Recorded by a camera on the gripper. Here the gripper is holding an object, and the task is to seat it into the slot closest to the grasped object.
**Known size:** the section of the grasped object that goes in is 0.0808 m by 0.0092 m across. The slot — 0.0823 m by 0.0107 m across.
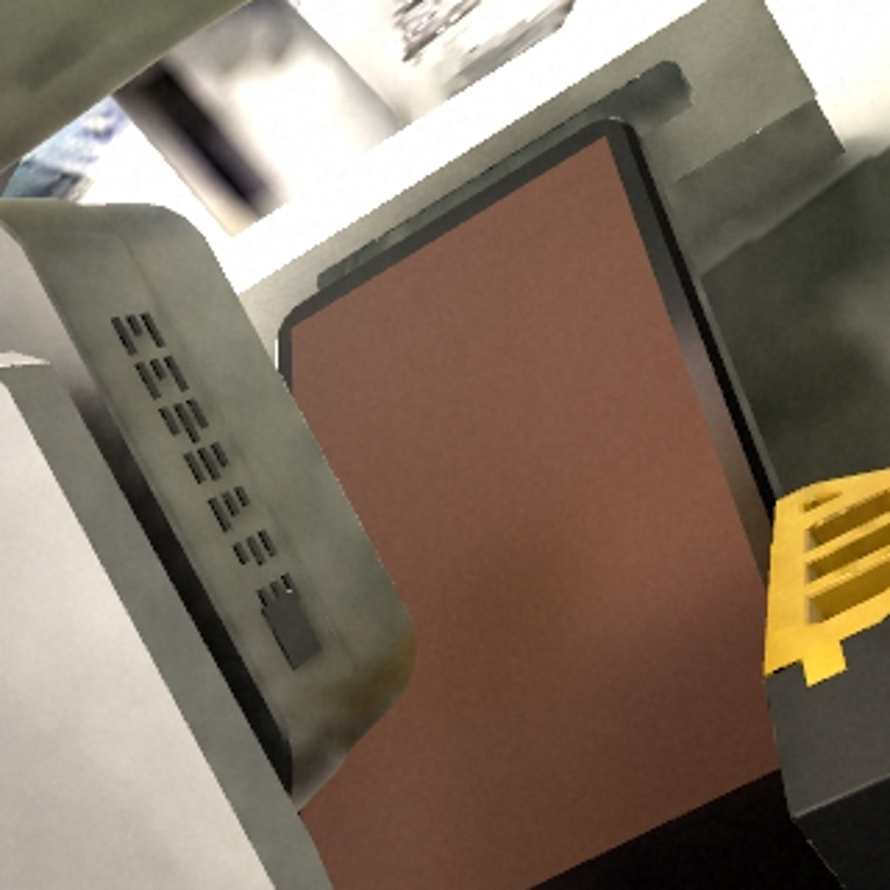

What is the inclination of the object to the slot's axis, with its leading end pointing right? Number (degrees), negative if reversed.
-6

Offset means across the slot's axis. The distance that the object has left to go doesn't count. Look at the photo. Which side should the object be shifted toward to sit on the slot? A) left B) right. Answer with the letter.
B

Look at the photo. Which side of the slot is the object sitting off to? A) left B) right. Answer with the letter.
A

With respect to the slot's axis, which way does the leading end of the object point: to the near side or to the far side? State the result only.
near side

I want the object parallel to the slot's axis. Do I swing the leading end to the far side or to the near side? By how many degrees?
far side, 11°

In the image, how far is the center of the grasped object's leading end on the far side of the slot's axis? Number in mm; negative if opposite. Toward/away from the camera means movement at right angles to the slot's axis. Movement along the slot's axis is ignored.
6.6

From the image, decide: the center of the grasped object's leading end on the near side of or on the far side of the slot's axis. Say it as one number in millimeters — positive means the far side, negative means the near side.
6.6

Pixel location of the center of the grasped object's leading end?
[453, 226]

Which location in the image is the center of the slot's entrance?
[500, 192]

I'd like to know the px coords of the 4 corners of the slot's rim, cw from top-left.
[310, 279], [671, 54], [700, 101], [342, 319]

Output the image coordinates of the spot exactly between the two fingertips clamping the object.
[522, 668]

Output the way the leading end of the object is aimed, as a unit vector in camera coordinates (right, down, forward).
[-0.16, -0.62, 0.77]

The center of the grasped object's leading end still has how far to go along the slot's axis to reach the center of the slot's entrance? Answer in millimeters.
1.5 mm

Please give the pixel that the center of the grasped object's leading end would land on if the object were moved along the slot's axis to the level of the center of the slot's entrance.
[453, 223]

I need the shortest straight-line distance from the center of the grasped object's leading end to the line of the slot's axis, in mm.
11.3 mm
